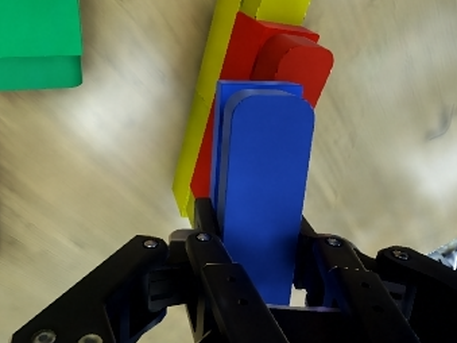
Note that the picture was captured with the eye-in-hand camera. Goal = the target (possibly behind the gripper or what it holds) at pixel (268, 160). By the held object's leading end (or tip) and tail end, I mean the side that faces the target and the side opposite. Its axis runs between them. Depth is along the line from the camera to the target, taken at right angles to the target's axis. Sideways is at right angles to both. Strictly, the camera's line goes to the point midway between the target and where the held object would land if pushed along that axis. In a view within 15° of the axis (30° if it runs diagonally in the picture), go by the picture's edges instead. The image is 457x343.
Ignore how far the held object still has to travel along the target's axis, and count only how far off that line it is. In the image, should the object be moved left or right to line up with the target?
Right
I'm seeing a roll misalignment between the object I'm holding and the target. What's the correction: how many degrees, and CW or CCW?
8° CW
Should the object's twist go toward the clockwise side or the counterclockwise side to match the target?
clockwise
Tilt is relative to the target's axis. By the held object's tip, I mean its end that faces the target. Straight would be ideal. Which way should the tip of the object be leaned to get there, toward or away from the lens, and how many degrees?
Toward the lens, 22°
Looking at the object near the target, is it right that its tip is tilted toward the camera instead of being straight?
No
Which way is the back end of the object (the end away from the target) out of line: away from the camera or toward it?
Toward it
